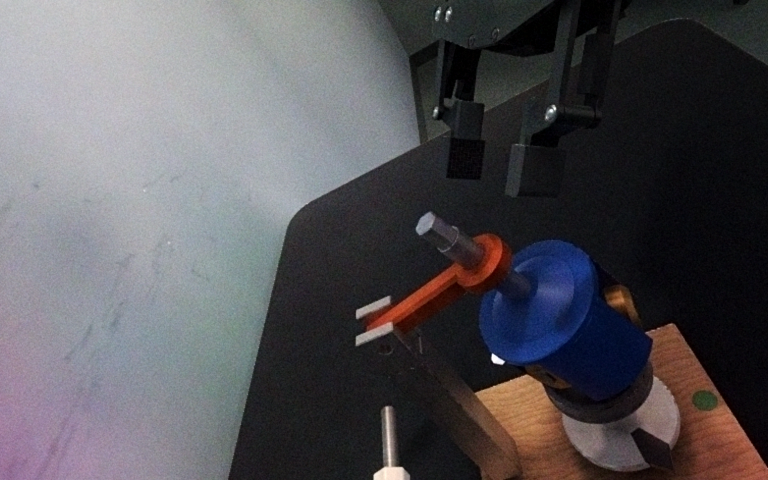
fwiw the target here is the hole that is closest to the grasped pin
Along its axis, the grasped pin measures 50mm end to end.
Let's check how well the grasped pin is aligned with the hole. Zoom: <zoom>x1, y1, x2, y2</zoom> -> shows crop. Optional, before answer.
<zoom>290, 310, 460, 480</zoom>
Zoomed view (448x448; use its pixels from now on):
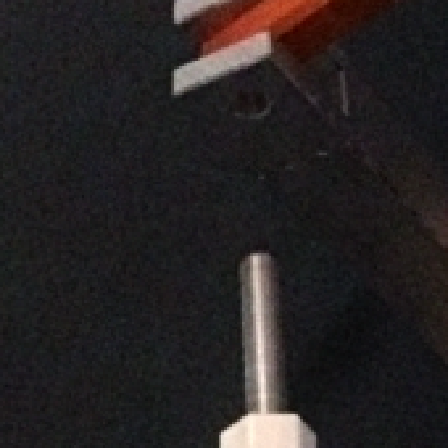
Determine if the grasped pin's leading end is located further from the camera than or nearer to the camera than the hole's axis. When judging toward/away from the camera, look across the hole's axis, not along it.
further
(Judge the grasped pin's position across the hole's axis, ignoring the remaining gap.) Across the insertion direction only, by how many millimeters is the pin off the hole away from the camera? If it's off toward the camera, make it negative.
+7 mm
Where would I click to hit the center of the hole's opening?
(250, 105)
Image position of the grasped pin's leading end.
(258, 259)
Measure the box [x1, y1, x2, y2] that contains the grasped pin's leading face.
[240, 249, 276, 269]
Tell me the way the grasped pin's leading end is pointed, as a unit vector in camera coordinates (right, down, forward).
[-0.04, -0.64, 0.76]
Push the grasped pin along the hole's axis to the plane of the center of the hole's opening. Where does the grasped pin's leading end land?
(253, 131)
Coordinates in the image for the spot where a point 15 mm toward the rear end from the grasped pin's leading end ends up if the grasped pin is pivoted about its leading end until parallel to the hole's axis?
(262, 346)
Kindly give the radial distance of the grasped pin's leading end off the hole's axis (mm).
7
